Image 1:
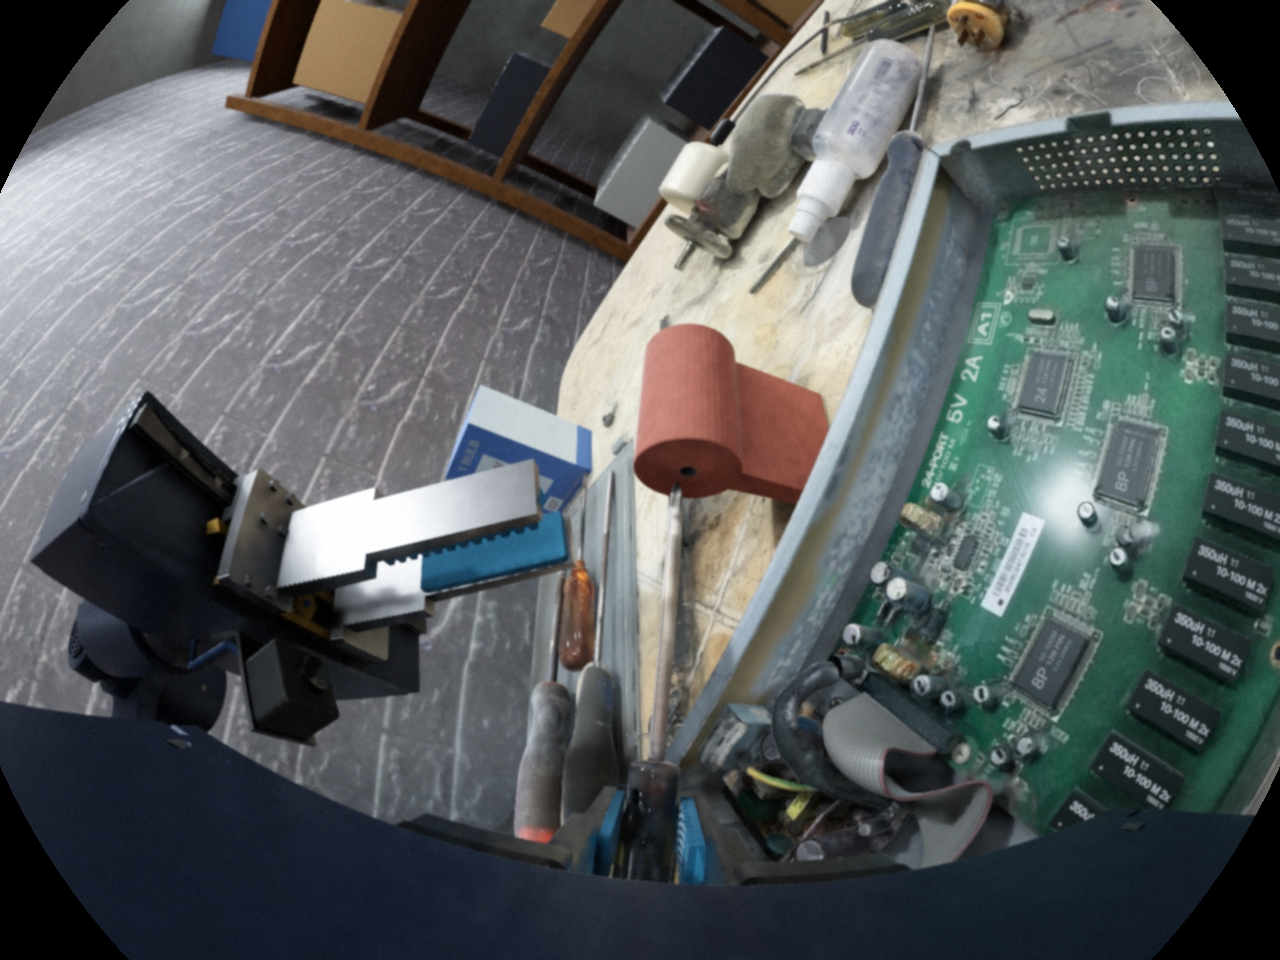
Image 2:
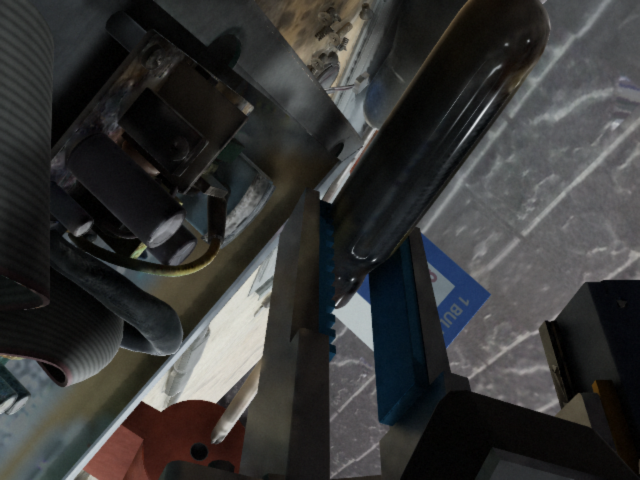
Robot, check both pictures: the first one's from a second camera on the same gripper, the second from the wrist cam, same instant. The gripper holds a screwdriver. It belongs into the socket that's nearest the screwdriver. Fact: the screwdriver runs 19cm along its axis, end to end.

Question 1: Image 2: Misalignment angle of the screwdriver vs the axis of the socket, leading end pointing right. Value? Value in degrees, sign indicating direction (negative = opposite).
-2
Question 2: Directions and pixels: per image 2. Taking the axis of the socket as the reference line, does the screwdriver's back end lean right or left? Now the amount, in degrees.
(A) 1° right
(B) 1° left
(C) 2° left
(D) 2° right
D
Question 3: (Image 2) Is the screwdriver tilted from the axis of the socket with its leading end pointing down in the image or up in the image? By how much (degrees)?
down, 4°
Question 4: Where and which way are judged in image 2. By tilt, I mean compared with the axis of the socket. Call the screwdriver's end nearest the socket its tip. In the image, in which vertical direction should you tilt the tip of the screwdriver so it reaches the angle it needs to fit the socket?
Up
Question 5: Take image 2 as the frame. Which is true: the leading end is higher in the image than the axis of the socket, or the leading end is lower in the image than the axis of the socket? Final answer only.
higher
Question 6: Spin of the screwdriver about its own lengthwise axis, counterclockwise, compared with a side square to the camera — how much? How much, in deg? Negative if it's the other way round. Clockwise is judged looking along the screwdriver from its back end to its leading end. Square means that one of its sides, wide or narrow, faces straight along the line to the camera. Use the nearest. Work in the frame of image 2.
32
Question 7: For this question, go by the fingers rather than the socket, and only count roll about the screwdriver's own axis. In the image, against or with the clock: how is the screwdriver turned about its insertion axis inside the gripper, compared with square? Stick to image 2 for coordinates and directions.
against the clock
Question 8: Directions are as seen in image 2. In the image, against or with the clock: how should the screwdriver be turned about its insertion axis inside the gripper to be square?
with the clock
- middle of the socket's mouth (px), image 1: (688, 471)
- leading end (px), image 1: (677, 482)
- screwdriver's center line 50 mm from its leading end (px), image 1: (667, 615)
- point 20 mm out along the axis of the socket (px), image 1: (686, 519)
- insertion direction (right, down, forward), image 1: [0.07, -0.85, 0.53]
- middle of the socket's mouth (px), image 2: (199, 451)
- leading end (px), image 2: (212, 442)
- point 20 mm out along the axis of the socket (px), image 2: (213, 430)
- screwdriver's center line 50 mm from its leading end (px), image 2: (259, 375)
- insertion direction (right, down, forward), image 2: [-0.37, 0.57, 0.73]
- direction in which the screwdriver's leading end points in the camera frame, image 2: [-0.40, 0.61, 0.68]
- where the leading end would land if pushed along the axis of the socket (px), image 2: (210, 445)
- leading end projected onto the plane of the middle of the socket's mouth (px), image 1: (677, 475)
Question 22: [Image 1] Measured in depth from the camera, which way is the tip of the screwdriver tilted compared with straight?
Toward the camera
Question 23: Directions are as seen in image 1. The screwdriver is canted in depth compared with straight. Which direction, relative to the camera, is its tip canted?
Toward the camera
